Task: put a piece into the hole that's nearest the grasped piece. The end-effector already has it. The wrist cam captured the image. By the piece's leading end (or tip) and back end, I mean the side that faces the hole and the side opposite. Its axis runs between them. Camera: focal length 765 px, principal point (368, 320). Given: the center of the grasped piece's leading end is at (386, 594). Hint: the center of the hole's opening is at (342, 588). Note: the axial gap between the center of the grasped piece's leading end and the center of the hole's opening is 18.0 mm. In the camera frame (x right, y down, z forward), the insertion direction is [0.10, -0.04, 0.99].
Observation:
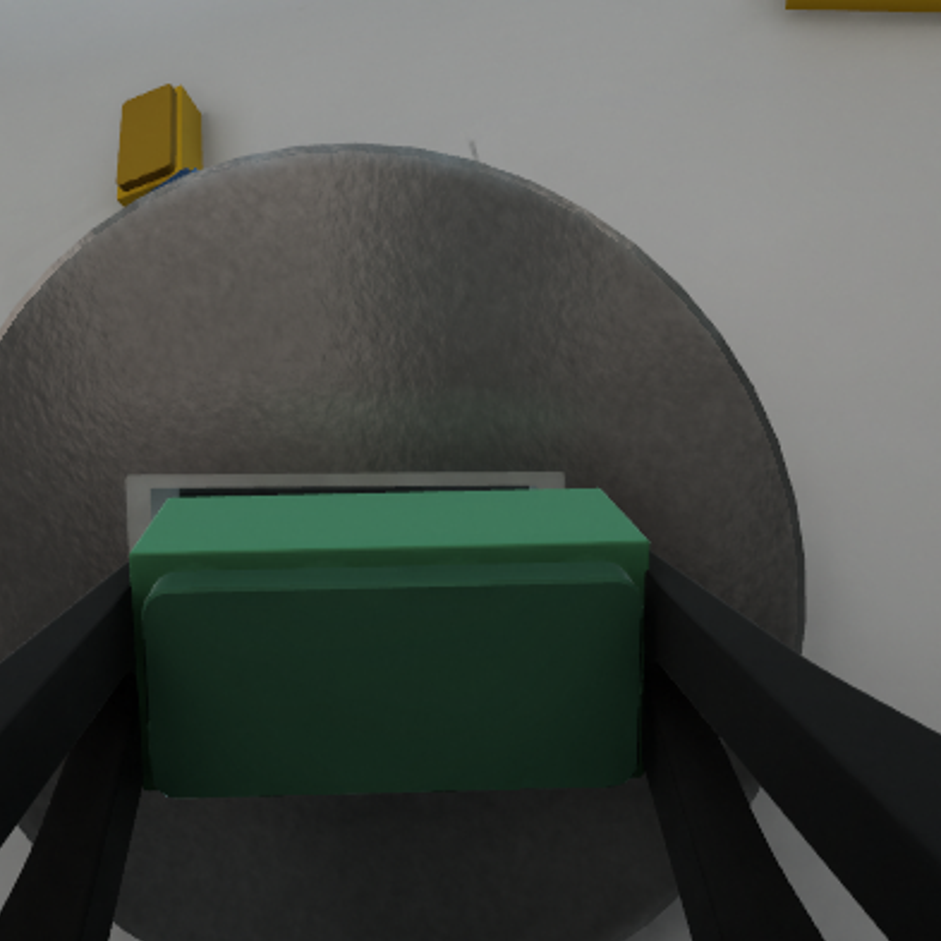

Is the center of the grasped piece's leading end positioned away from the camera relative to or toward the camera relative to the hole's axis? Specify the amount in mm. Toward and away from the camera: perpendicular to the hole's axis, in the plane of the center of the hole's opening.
Toward, 8.6 mm
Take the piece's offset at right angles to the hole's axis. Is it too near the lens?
Yes
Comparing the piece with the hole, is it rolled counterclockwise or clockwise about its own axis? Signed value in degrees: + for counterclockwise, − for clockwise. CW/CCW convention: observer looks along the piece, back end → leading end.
-1
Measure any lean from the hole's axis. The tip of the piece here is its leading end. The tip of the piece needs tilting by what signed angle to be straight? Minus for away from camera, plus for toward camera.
-3°
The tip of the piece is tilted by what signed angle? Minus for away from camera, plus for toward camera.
+3°
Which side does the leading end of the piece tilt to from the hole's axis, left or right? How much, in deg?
Left, 8°
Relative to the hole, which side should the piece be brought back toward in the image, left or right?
Left
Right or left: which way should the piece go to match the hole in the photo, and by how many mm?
Left, 7.1 mm
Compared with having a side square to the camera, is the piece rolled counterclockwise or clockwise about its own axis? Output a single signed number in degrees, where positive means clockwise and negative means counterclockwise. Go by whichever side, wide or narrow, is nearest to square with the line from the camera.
+3
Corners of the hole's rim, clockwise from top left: (149, 487), (537, 485), (542, 693), (158, 685)
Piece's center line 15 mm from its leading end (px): (390, 650)
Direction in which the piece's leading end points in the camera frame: [-0.02, -0.12, 0.99]
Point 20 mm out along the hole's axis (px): (324, 640)
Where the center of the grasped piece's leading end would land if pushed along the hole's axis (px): (394, 553)
